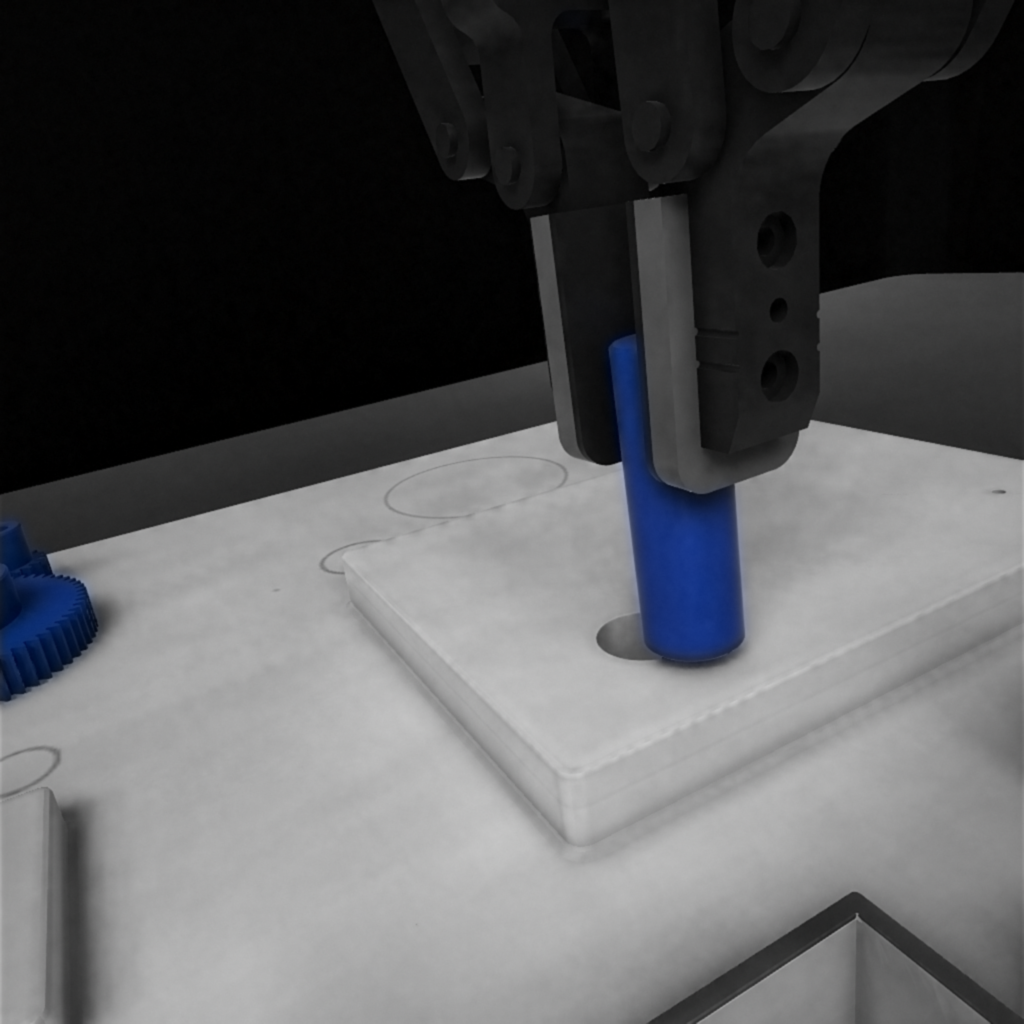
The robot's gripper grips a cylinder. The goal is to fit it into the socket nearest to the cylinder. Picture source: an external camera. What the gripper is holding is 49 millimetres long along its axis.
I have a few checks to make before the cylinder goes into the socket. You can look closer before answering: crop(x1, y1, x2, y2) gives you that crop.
crop(590, 400, 910, 720)
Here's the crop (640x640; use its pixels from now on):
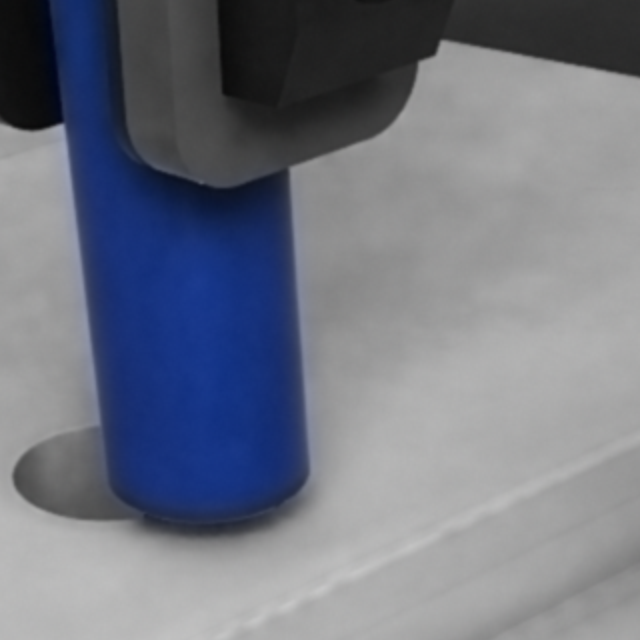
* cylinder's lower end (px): (207, 473)
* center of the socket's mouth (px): (110, 468)
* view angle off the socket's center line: 61 degrees
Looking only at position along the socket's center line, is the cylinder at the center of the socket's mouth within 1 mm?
no
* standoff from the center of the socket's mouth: 2.9 mm
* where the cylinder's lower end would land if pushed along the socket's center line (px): (209, 504)
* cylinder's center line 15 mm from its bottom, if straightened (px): (197, 305)
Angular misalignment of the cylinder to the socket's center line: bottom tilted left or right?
right
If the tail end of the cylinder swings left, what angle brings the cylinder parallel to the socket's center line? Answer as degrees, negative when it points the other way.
-2
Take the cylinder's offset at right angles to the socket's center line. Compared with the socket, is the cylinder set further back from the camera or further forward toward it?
Further forward
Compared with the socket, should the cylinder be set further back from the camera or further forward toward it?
Further back
